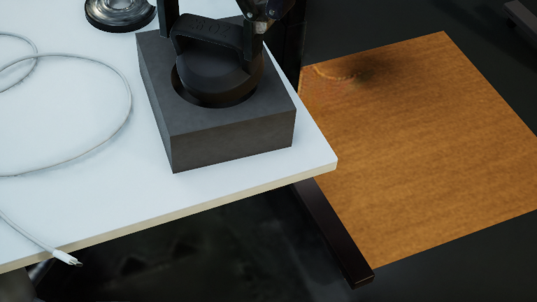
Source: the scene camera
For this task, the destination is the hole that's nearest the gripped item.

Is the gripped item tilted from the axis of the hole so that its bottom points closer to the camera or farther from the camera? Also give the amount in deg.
10° farther
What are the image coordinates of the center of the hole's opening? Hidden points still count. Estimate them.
(215, 76)
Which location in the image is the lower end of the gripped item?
(222, 67)
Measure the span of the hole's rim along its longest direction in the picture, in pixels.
89
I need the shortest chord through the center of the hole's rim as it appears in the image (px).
62
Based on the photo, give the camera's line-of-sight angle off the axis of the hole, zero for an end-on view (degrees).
46
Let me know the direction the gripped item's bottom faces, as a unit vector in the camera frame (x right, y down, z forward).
[0.14, 0.49, 0.86]
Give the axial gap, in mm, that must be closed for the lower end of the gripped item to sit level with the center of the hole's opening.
10.2 mm
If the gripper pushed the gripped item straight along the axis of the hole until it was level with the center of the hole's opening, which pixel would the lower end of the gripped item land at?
(222, 76)
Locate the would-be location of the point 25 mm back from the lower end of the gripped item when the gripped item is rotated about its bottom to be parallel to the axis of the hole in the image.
(222, 46)
